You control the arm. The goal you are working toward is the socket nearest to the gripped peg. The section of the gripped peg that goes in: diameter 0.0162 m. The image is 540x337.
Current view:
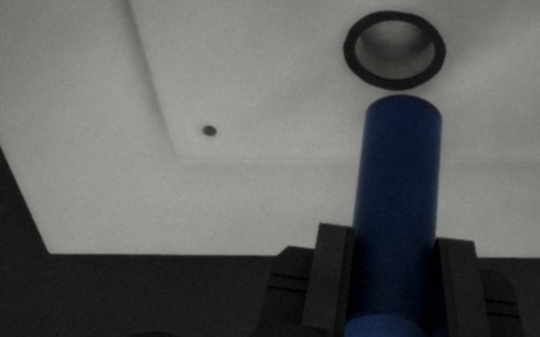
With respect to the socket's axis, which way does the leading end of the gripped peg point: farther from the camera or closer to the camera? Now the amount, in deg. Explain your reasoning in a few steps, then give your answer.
If it were straight, the gripped peg would be seen about 44° from end-on
It's seen about 51° from end-on
Its tail end leans 51 - 44 = 7° farther from the camera, so its leading end points closer to the camera
Final answer: closer, 7°

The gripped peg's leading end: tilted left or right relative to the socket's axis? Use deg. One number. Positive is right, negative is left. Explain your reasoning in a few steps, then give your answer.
Leading end at [403, 117]
30 mm back along its center line: [392, 240]
If it were straight, that would be at [397, 228]
The difference has a component of 3.6 px left
At about 5.3 px/mm, that's 3.6 / 5.3 = 0.7 mm
Its tail end leans asin(0.7 / 30) = 1° that way, so its leading end points right
Final answer: 1

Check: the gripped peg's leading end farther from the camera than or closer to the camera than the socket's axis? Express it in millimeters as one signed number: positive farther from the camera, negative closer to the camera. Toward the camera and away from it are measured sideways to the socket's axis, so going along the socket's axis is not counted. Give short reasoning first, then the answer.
Leading end at [403, 117], socket at [394, 52]
Gap along the axis ≈ 14.2 mm
Pushed straight in, it lands at [406, 72]
Its miss has a component of 20.0 px farther from the camera
Scale that way ≈ 3.52 px/mm
Offset = 20.0 / 3.52 = 5.7 mm
Final answer: 5.7

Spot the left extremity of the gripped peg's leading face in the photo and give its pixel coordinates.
[364, 114]

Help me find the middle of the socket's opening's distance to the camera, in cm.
22.0 cm

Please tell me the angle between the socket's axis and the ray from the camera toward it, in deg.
40°

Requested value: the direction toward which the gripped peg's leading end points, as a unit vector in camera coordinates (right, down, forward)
[0.09, -0.79, 0.61]

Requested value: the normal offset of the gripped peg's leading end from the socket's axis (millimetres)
6.3 mm
